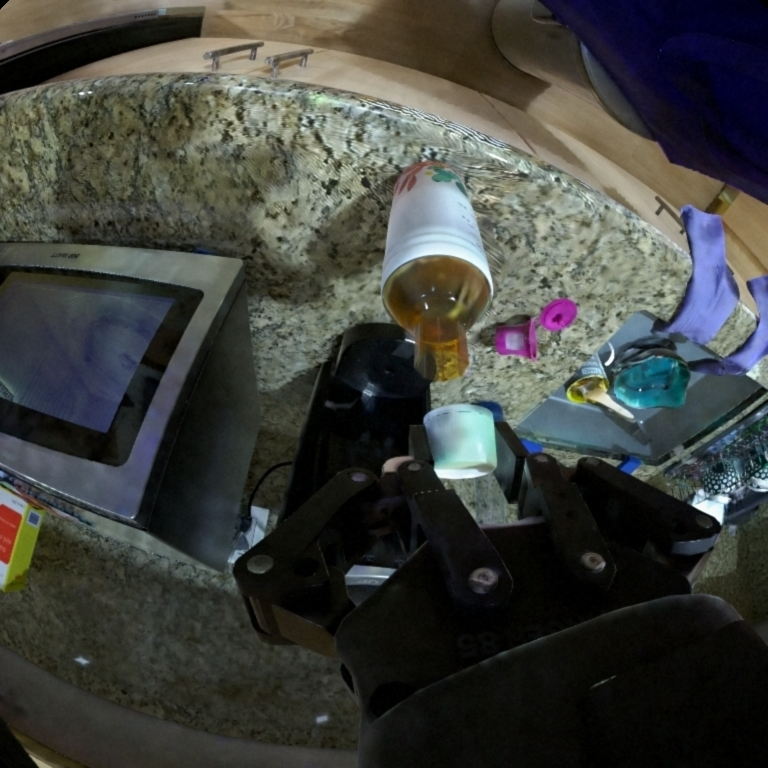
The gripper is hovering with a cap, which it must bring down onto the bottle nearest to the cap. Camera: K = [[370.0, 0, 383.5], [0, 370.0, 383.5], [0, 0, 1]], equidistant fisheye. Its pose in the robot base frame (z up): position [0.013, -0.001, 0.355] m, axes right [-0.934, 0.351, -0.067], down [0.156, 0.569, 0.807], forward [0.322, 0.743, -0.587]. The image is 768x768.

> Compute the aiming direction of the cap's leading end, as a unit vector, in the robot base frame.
[-0.02, -0.13, -0.99]
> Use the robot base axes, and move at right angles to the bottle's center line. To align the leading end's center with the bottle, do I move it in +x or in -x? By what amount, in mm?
+x, 5.8 mm
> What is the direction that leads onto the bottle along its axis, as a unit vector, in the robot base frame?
[0.00, 0.00, -1.00]
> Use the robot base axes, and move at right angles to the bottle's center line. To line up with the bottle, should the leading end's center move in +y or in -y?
-y
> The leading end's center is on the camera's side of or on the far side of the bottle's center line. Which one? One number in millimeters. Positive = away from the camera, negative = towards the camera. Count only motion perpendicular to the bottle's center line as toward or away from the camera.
4.4
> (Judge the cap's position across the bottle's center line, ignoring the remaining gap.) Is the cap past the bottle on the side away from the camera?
Yes
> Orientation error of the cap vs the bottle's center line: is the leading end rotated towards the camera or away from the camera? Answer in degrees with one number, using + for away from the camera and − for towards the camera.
-8
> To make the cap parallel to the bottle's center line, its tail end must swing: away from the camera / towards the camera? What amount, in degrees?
Towards, 8°
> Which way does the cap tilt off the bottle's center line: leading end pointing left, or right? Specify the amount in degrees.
0°
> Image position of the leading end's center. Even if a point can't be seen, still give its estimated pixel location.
(458, 418)
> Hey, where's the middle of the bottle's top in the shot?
(441, 365)
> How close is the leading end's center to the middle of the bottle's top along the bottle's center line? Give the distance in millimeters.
27.5 mm
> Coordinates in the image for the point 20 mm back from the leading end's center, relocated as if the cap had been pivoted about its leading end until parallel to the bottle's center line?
(459, 458)
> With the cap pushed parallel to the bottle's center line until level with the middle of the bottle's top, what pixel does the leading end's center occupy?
(455, 370)
